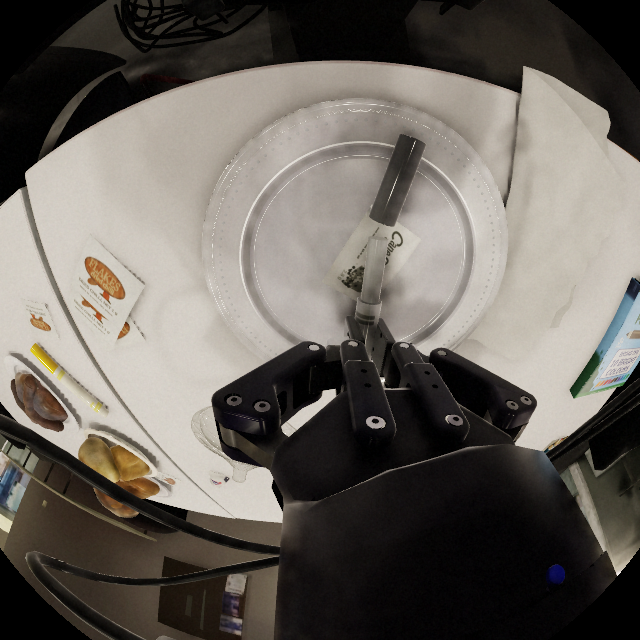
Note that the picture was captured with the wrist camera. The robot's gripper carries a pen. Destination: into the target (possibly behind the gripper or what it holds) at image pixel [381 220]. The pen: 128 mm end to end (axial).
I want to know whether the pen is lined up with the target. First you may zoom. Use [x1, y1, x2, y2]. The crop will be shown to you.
[310, 180, 440, 310]
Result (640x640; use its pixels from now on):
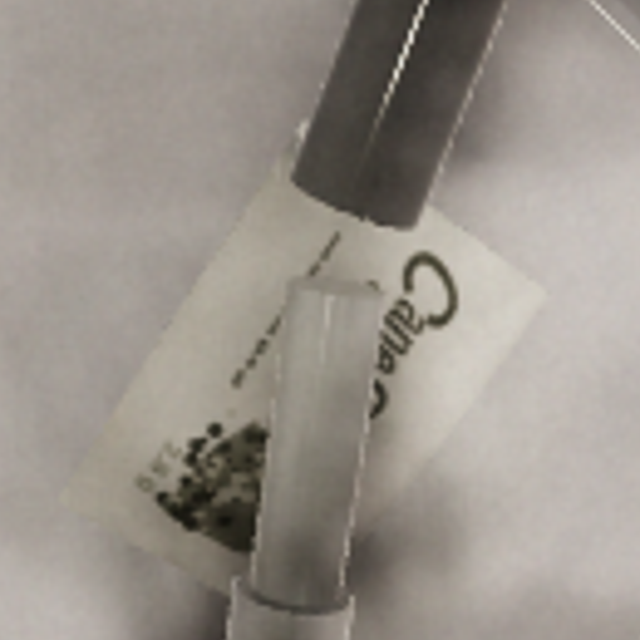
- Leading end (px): [336, 286]
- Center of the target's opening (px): [353, 201]
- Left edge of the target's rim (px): [290, 176]
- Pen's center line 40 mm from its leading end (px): [289, 619]
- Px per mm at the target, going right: 9.6
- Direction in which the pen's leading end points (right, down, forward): [0.06, -0.88, -0.48]
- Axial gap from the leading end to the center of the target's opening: 10.0 mm
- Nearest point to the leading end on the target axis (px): [320, 284]
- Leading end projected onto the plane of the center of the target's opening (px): [370, 204]
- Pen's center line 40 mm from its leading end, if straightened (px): [214, 583]
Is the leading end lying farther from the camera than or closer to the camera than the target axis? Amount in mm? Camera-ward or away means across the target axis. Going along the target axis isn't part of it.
Hard to tell from this view: probably between 4.0 mm closer and 7.0 mm farther. I'd look again from closer, or from another side.
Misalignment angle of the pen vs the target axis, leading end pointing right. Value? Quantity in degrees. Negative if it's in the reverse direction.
-14
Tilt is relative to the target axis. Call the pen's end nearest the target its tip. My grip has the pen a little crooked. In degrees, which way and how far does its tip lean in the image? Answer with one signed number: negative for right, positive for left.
14°
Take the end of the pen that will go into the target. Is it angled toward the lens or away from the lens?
Away from the lens
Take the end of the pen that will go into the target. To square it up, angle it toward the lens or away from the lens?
Toward the lens
